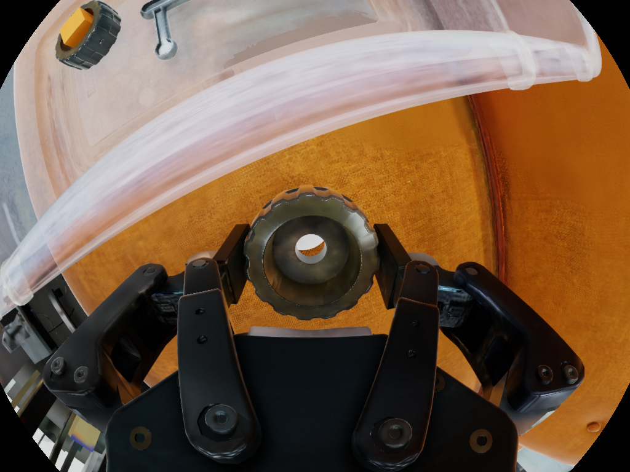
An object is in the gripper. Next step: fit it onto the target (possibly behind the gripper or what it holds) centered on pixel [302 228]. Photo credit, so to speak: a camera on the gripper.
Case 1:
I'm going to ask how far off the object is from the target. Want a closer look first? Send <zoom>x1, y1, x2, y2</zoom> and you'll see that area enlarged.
<zoom>230, 150, 410, 330</zoom>
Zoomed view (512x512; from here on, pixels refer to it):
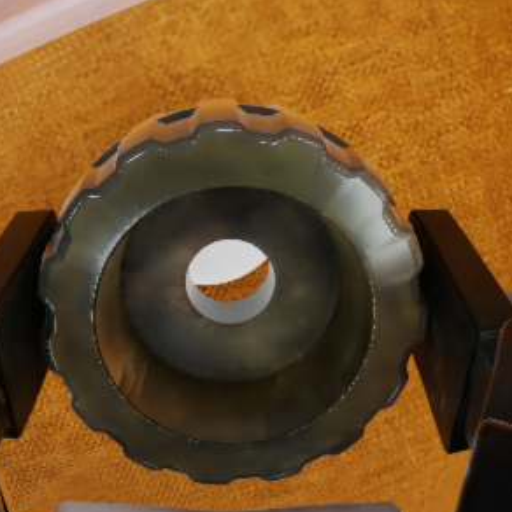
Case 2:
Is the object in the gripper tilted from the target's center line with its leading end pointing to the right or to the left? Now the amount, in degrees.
1° right
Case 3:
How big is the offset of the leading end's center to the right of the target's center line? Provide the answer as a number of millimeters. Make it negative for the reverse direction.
2.7
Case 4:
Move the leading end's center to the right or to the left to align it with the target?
left
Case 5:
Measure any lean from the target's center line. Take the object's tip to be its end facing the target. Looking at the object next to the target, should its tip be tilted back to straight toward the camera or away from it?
Its tip should be tilted back toward the camera.
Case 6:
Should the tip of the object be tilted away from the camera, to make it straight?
No
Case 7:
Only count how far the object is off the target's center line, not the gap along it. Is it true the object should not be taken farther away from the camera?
Yes
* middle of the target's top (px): [207, 222]
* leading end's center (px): [228, 262]
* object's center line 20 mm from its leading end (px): [232, 298]
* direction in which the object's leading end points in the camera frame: [-0.05, -0.26, 0.96]
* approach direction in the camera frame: [-0.08, -0.31, 0.95]
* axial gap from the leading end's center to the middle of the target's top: 2.6 mm
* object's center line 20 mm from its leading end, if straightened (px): [236, 304]
